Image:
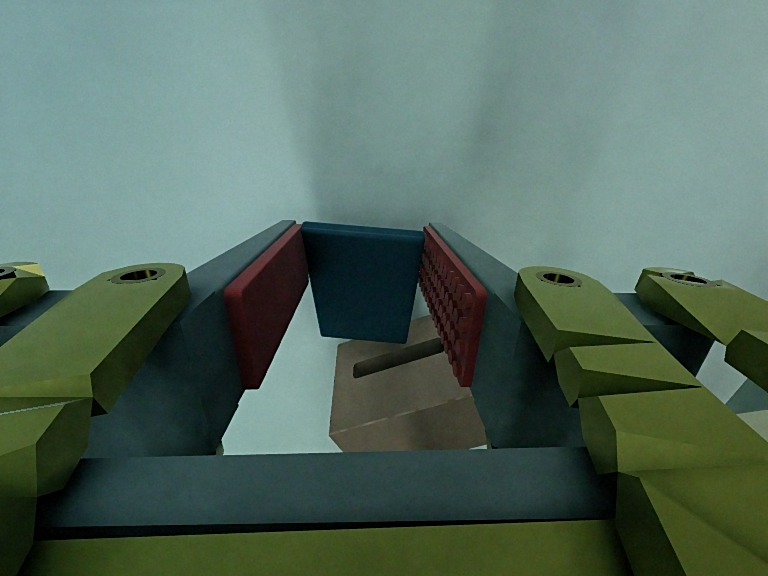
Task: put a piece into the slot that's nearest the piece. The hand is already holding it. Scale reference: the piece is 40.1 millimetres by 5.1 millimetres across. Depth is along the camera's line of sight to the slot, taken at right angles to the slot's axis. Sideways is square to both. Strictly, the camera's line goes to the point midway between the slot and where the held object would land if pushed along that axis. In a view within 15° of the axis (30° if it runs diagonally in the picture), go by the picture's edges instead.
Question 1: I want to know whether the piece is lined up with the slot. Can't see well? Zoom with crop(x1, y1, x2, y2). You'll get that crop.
crop(150, 140, 460, 450)
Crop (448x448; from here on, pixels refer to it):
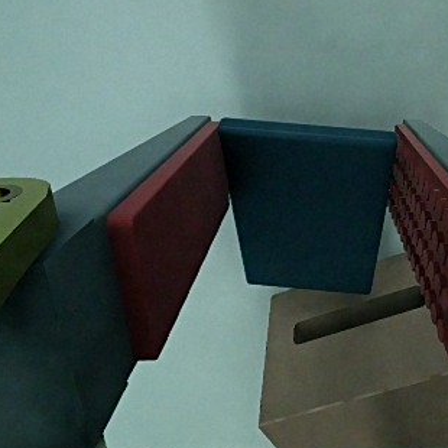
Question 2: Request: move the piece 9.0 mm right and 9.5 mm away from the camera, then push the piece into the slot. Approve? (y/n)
No. That move goes the wrong way. Swing the piece's tail end 16° left and 22° away from the camera, pivoting on its leading end. Roll it 10° counterclockwise, as seen from its tail end. Move the piece 9.0 mm right and 9.5 mm toward the camera. Then guide it straight in.
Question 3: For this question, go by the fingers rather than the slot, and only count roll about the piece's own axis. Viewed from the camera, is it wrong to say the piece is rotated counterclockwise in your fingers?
Yes
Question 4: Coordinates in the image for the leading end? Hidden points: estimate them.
(309, 284)
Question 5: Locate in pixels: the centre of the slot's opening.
(357, 314)
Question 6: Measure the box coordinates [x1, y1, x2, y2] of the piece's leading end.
[245, 272, 371, 297]
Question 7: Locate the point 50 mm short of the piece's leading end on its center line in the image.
(308, 169)
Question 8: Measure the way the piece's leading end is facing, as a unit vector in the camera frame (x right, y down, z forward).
[-0.04, 0.67, 0.74]
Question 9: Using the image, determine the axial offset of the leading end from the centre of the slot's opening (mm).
12.8 mm
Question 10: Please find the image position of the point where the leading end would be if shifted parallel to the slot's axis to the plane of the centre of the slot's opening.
(323, 310)
